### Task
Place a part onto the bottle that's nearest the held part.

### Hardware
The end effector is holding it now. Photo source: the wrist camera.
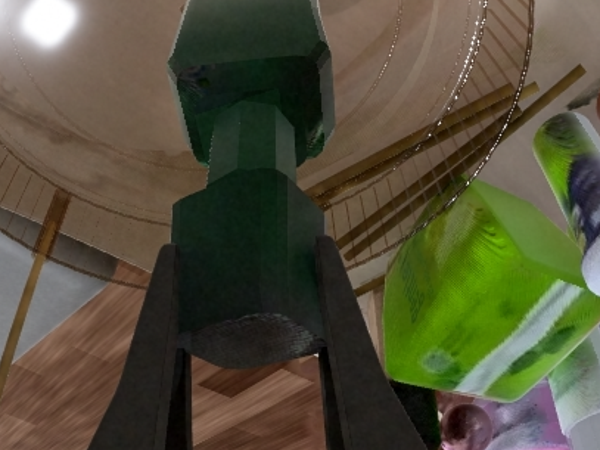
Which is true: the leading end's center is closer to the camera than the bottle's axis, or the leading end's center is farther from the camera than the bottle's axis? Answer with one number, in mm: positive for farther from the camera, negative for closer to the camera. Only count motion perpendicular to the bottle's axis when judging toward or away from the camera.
-2.9
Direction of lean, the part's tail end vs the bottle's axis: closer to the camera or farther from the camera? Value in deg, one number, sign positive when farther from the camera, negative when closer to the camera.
12
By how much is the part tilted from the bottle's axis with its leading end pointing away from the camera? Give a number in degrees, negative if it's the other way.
-12
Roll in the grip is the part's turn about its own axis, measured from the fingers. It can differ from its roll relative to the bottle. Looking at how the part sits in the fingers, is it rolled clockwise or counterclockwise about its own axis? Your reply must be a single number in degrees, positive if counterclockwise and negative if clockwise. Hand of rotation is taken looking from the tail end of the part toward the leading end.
31
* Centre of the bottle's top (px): (249, 205)
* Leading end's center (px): (249, 215)
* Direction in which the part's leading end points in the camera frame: [0.01, -0.85, 0.52]
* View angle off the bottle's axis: 43°
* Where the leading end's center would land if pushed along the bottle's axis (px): (250, 196)
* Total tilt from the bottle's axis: 13°
